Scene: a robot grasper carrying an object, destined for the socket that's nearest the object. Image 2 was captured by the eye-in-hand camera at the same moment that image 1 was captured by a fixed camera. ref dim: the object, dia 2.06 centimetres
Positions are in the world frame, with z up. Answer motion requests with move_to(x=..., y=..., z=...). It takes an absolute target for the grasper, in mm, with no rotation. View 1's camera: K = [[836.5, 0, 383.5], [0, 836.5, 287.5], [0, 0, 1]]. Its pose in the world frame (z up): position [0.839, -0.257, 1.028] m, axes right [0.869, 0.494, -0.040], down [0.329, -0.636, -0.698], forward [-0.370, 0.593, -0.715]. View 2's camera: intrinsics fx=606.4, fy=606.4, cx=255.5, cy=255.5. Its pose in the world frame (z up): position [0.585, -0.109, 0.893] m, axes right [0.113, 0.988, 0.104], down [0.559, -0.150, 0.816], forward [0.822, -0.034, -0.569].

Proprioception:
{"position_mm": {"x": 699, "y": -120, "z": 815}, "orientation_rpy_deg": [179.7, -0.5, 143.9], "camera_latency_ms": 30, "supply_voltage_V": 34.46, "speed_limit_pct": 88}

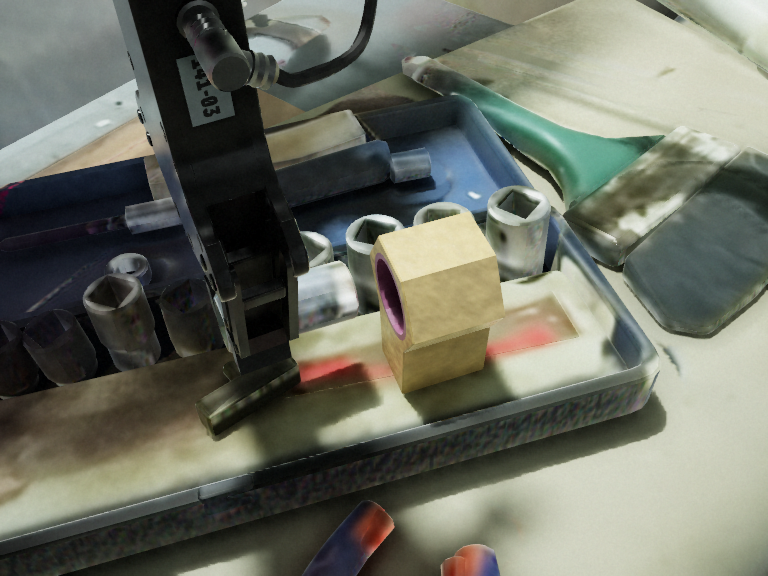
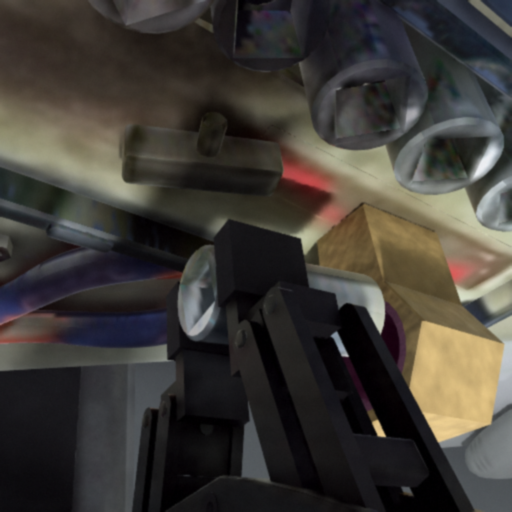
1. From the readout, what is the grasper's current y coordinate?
-120 mm

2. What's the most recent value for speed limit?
88%
